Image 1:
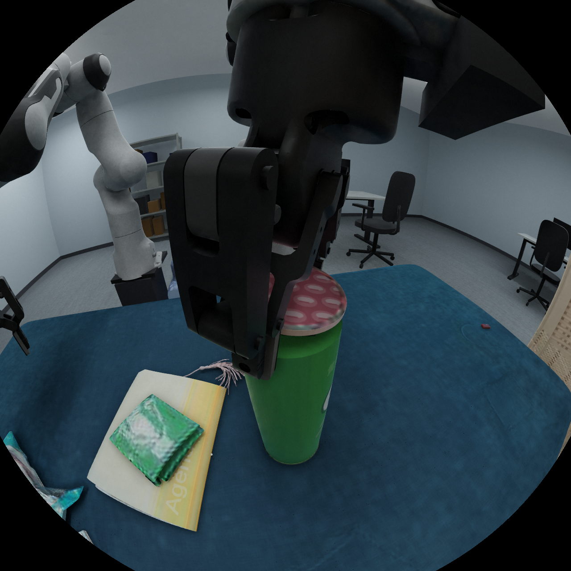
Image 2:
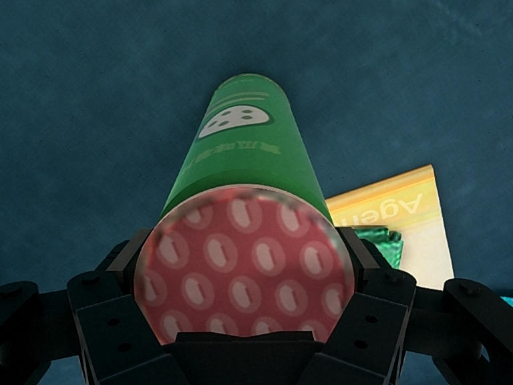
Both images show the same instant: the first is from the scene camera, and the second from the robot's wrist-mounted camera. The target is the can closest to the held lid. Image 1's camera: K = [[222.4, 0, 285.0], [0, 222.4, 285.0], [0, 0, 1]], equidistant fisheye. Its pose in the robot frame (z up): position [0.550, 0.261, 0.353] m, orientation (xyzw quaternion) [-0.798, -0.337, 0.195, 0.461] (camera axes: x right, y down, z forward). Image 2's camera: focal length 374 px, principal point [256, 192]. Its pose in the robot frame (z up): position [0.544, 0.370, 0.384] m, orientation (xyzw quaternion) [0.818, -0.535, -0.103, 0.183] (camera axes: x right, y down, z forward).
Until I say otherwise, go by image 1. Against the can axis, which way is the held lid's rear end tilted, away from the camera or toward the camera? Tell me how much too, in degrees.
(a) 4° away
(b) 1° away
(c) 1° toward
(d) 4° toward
d
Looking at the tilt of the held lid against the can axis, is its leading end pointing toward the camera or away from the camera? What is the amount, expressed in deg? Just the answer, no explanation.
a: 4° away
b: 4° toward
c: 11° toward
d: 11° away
a
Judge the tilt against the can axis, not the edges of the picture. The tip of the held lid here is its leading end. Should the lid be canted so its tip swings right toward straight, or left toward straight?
Right
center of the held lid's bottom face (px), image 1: [287, 291]
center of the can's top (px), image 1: [287, 317]
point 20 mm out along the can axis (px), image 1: [288, 290]
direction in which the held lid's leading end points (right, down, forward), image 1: [-0.17, 0.82, 0.55]
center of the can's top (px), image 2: [245, 255]
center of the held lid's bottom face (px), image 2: [245, 288]
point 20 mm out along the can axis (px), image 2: [245, 290]
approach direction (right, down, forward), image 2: [-0.03, -0.41, 0.91]
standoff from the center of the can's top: 18 mm
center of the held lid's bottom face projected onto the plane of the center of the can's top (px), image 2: [245, 256]
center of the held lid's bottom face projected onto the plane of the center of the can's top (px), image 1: [287, 316]
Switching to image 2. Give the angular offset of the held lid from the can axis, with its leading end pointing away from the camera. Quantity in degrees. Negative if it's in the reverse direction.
+10
